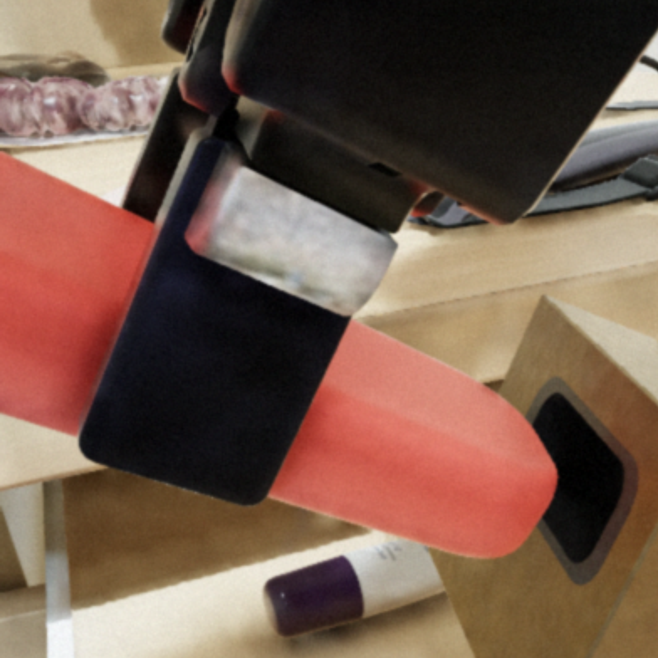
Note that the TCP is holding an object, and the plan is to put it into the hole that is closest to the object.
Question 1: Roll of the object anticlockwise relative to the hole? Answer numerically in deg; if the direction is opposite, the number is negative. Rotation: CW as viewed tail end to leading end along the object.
-6
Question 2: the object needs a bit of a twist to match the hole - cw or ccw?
ccw
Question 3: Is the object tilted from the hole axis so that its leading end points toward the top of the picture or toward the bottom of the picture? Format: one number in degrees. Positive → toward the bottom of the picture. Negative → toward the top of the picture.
4
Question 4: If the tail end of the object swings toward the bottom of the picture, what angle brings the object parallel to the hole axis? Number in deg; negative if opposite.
4
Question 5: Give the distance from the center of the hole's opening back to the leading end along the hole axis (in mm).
7
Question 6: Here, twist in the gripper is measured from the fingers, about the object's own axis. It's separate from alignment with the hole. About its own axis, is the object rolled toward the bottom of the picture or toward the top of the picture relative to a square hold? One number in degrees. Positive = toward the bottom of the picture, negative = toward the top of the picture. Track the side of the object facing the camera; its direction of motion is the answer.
5
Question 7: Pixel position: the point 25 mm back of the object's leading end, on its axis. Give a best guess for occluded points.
(390, 430)
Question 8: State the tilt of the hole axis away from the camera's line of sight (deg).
63
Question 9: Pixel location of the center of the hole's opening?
(564, 471)
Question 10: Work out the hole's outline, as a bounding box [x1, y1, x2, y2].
[515, 394, 624, 563]
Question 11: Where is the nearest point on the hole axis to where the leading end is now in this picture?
(529, 460)
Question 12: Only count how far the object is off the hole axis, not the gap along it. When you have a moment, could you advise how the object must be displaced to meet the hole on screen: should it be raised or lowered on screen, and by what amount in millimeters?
Raised, 4 mm
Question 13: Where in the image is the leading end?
(527, 484)
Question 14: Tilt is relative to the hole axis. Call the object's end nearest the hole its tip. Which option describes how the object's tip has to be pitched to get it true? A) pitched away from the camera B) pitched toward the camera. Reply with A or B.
B
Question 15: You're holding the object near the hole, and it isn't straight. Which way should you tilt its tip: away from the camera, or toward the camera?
toward
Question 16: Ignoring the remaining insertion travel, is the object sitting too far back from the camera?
No.
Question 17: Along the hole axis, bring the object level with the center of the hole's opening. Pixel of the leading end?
(563, 495)
